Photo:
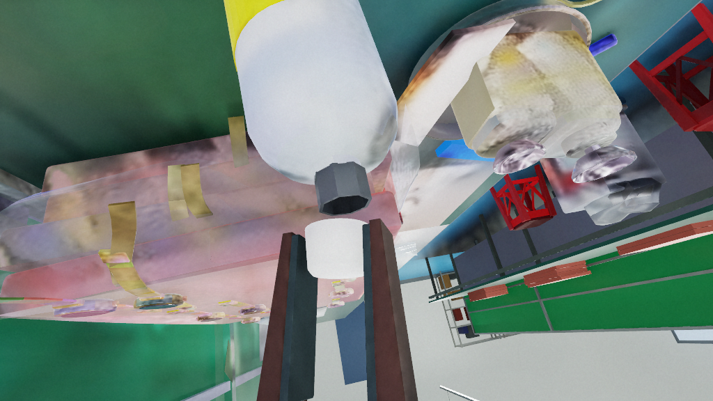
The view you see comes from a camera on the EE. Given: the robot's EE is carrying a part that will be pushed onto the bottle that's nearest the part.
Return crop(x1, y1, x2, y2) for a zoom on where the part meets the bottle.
crop(270, 170, 390, 290)
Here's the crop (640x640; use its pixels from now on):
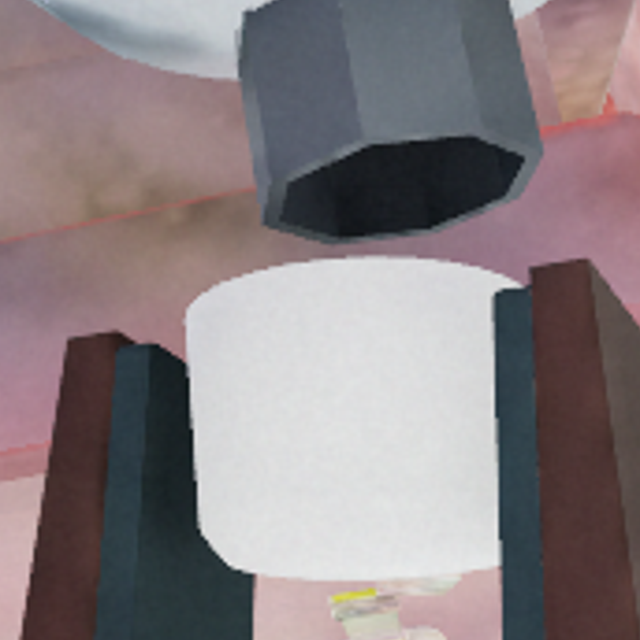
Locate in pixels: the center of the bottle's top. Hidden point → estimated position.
[400, 190]
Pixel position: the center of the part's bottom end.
[362, 317]
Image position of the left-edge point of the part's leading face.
[187, 327]
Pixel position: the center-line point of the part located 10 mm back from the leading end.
[366, 438]
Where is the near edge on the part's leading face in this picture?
[348, 257]
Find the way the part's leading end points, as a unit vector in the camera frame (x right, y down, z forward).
[-0.05, -0.92, 0.39]
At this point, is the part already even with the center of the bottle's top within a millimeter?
no
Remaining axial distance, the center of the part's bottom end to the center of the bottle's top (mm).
8.5 mm
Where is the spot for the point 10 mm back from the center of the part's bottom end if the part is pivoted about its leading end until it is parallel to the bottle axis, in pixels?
[383, 436]
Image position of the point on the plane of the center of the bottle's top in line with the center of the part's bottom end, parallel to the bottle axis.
[344, 220]
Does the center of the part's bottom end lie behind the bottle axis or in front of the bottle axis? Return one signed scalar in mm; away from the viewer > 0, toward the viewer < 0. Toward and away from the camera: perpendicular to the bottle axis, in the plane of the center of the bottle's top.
4.3
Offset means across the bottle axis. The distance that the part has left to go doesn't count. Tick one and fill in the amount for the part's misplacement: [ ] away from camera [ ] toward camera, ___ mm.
Away from camera, 4.3 mm
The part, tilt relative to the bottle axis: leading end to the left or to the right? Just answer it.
right
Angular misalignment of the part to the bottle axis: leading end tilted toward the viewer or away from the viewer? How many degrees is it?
1° away
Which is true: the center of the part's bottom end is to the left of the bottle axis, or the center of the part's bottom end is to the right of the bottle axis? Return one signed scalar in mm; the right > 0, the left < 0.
-4.9
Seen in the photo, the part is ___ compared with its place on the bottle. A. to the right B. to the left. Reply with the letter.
B
